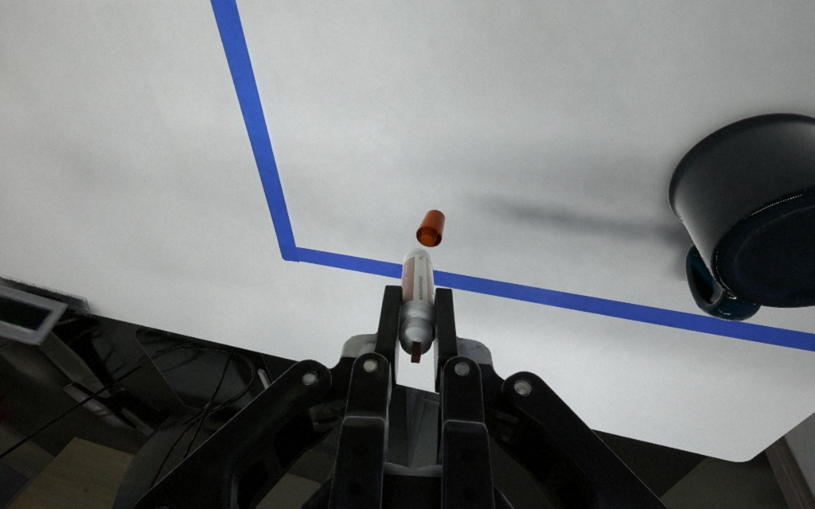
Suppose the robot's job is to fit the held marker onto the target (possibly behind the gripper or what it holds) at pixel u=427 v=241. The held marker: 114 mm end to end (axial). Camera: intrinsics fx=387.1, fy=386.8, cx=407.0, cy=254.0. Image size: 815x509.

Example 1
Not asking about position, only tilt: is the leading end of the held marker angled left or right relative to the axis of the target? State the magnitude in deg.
6° left
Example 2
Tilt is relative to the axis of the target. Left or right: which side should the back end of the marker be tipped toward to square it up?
Left
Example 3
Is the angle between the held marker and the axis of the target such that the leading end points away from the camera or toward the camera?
Away
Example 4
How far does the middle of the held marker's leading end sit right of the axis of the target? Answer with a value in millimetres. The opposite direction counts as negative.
-1.3
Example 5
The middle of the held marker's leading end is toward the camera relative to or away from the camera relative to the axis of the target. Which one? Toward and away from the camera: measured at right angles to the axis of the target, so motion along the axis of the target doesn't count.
Toward
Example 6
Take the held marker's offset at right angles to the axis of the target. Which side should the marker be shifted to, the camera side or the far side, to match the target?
The far side, 3.3 mm.
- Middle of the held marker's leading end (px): (417, 261)
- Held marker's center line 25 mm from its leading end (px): (417, 274)
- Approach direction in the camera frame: [0.25, -0.63, 0.74]
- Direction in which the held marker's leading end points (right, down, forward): [0.03, -0.28, 0.96]
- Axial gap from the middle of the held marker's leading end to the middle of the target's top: 25.2 mm
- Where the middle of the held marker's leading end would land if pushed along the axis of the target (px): (426, 237)
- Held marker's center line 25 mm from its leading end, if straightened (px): (407, 289)
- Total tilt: 27°
